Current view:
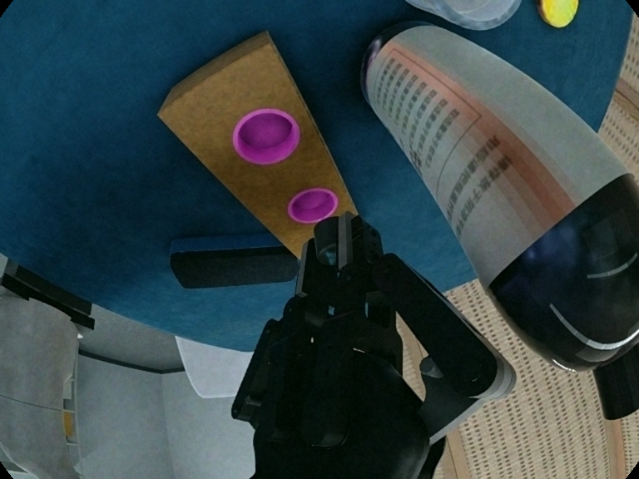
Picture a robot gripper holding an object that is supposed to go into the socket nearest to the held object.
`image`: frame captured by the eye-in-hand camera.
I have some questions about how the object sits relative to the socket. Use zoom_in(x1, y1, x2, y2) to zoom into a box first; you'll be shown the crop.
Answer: zoom_in(280, 160, 390, 270)
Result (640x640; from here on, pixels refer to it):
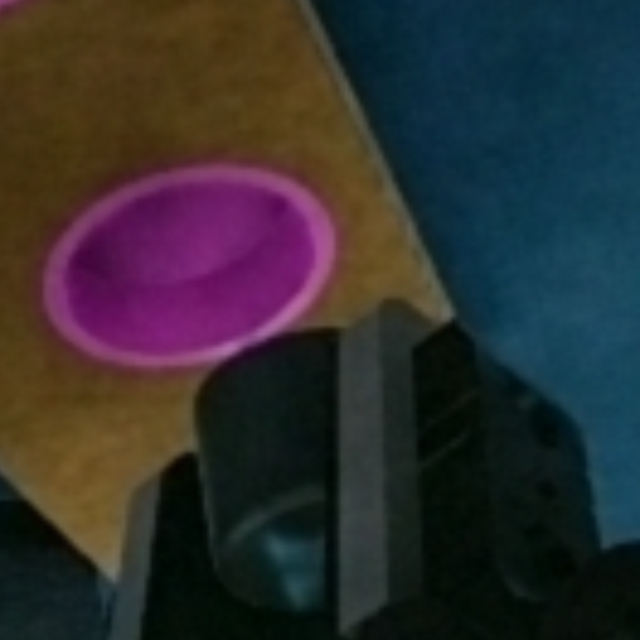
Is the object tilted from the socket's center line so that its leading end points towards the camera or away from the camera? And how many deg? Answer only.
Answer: Away, 1°
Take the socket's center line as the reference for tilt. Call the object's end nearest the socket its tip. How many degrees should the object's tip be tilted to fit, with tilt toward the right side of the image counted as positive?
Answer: -5°
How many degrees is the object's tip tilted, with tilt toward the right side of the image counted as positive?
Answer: 5°
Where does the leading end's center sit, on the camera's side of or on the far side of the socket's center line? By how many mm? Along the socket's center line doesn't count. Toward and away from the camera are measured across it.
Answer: Camera's side, 2 mm
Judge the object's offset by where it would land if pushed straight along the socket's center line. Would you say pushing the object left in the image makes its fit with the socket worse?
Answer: No
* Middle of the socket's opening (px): (190, 272)
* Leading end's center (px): (305, 399)
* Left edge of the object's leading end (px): (193, 424)
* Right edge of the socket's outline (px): (314, 237)
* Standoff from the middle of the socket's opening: 22 mm
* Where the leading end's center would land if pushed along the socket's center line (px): (255, 240)
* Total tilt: 5°
